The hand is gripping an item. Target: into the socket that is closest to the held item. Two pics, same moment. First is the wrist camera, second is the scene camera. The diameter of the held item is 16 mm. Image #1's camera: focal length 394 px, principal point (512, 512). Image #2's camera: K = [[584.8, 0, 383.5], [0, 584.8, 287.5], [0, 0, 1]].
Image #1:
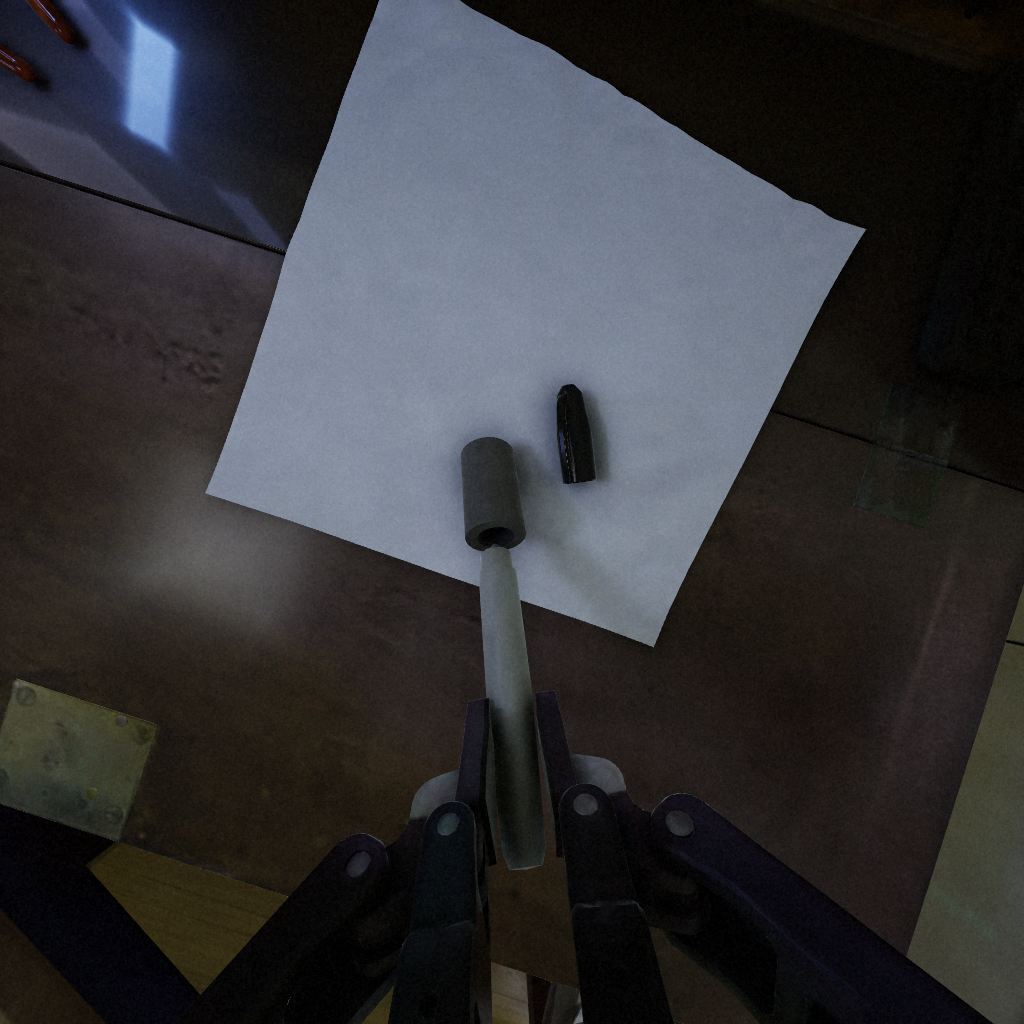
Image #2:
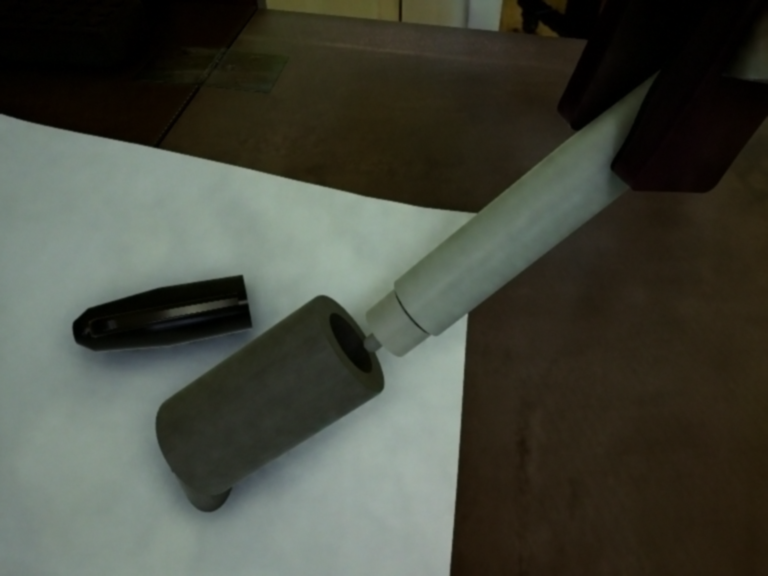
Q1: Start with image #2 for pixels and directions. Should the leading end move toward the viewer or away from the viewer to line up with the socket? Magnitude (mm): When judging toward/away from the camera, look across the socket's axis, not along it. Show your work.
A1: Image #2: leading end at (365, 348), socket at (351, 342)
Image #1: leading end at (494, 544), socket at (496, 537)
Let g be the gap along the axis, d the offset away from image #2's camera, and s the offset downward in image #2
s ≈ 3.1 mm
In image #2 it looks 2.2 mm out along the axis: 0.95 g + 0.3 d = 2.2
In image #1 it looks -0.9 mm across the axis (right is positive): 0.66 d - 0.76 s = -0.9
Solving: g = 1.6 mm, d = 2.2 mm
Final answer: toward, 2.2 mm

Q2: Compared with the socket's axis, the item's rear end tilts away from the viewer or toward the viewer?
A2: toward
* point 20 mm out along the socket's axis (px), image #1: (500, 578)
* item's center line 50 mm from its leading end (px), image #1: (504, 653)
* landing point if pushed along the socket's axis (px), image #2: (360, 351)
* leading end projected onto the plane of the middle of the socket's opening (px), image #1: (494, 541)

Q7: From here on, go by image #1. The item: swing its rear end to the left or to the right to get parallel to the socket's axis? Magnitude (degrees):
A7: 0°
